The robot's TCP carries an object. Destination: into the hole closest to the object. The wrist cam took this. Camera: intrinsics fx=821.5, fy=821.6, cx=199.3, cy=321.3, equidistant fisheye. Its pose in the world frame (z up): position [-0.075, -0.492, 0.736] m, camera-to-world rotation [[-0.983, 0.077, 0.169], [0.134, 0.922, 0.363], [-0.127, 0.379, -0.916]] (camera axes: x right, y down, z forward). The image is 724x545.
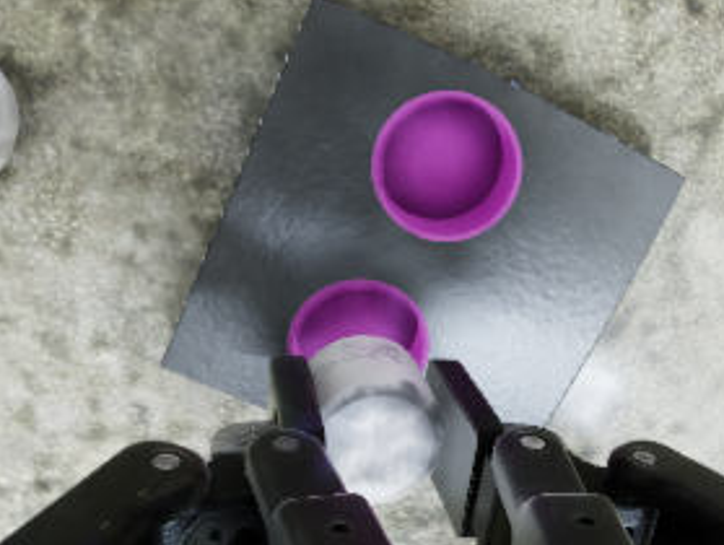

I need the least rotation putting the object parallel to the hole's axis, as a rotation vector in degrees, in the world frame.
[0, 6, 0]
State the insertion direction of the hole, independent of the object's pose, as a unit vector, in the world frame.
[0.00, 0.00, -1.00]
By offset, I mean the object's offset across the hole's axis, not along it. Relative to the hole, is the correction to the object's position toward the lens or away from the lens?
Toward the lens
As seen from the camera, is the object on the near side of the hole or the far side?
far
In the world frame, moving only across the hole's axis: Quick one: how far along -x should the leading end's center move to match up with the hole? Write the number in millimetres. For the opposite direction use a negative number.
0.9
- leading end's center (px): [359, 396]
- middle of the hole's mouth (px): [358, 347]
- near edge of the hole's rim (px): [351, 285]
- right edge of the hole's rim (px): [424, 339]
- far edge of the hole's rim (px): [365, 405]
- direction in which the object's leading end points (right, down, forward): [0.02, -0.37, 0.93]
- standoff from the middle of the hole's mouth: 16.3 mm
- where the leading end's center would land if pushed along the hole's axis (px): [356, 364]
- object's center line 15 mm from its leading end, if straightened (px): [363, 431]
